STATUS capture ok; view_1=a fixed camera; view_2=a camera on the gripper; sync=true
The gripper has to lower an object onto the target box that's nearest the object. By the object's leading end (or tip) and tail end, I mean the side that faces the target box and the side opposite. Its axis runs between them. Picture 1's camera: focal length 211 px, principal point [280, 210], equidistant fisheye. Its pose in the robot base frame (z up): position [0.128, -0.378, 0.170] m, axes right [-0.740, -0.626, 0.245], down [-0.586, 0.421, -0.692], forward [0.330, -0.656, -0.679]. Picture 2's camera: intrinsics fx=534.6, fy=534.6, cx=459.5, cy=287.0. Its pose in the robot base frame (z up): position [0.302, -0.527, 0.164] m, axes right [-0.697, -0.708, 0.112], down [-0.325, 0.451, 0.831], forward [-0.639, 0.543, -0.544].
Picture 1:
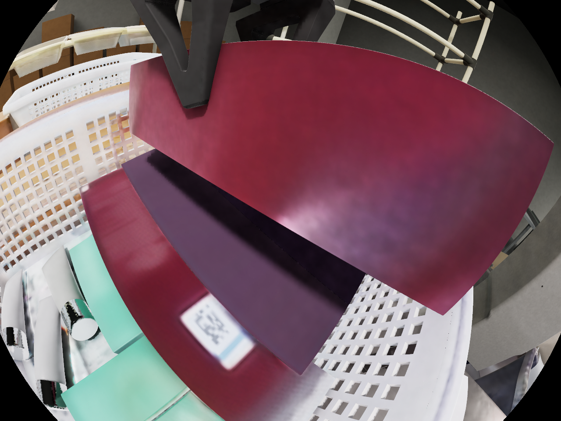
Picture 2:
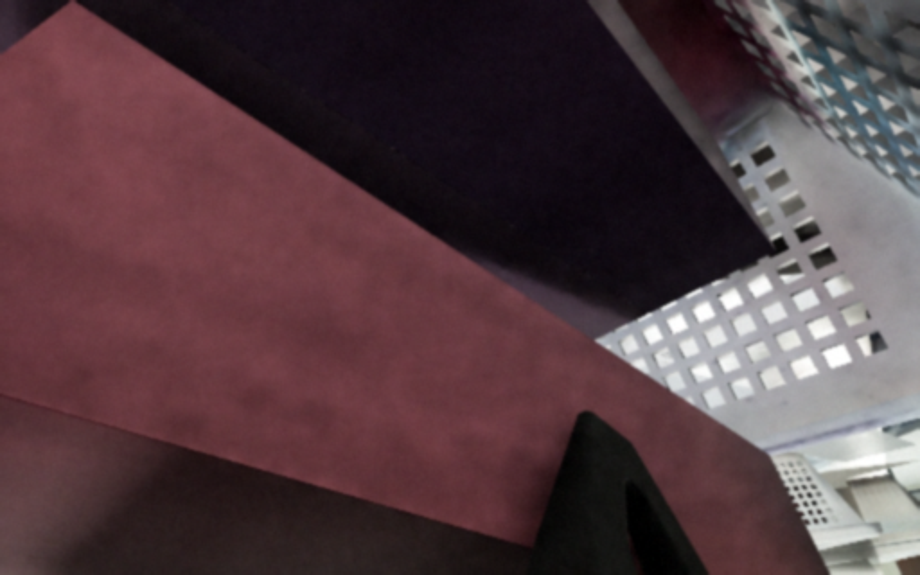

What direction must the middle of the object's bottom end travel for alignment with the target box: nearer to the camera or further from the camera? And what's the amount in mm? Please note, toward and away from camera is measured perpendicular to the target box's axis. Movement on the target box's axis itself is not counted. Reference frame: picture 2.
further, 0.9 mm

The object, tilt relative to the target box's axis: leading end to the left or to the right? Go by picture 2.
right

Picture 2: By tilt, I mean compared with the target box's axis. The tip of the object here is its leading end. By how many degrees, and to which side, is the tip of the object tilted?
2° to the right

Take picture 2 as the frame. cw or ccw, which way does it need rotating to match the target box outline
cw

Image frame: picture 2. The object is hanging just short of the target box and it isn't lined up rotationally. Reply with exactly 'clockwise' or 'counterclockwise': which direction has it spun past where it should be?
counterclockwise

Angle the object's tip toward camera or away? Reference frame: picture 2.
toward

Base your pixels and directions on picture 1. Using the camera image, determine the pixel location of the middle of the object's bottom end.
[238, 160]

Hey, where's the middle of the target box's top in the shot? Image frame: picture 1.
[202, 218]

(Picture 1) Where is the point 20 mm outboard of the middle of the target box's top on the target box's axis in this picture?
[201, 197]

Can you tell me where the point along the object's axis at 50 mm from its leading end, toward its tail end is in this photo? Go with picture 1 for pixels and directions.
[252, 65]

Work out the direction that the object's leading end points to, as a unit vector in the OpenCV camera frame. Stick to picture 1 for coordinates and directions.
[-0.19, 0.82, 0.54]

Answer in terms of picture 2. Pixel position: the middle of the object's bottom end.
[499, 380]

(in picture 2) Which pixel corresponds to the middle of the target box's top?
[414, 247]

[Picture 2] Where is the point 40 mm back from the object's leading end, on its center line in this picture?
[523, 537]

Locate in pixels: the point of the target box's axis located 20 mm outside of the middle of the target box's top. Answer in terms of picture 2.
[419, 301]

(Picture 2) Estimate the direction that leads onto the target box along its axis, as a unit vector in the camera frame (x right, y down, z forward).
[-0.11, -0.83, 0.54]

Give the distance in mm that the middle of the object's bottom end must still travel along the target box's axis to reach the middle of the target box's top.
47.8 mm

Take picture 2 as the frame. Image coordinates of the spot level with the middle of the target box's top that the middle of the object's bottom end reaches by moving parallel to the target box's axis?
[476, 238]

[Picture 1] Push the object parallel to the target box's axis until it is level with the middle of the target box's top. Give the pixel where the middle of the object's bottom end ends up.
[230, 219]
